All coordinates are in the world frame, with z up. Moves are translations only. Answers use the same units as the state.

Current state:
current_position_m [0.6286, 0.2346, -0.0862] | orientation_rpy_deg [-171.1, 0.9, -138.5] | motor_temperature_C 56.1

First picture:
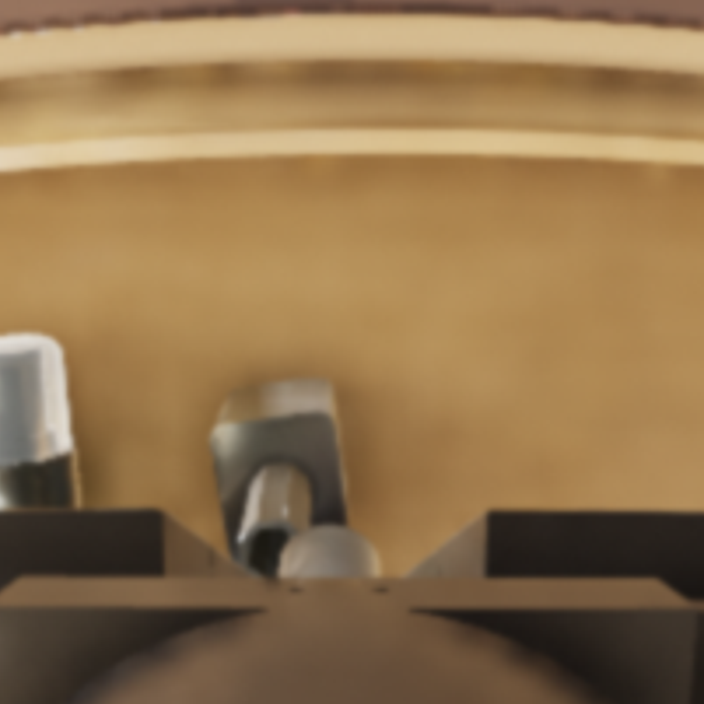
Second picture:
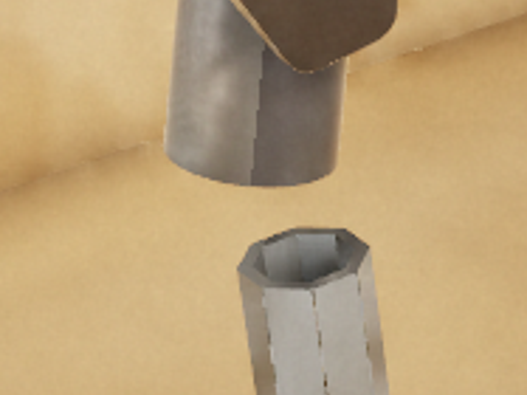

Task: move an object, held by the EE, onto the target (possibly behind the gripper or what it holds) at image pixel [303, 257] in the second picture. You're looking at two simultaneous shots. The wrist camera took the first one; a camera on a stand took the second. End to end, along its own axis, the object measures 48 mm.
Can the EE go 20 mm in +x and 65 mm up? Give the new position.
[0.6486, 0.2346, -0.0212]
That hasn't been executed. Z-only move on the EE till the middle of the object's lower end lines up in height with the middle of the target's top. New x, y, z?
[0.6286, 0.2346, -0.0934]
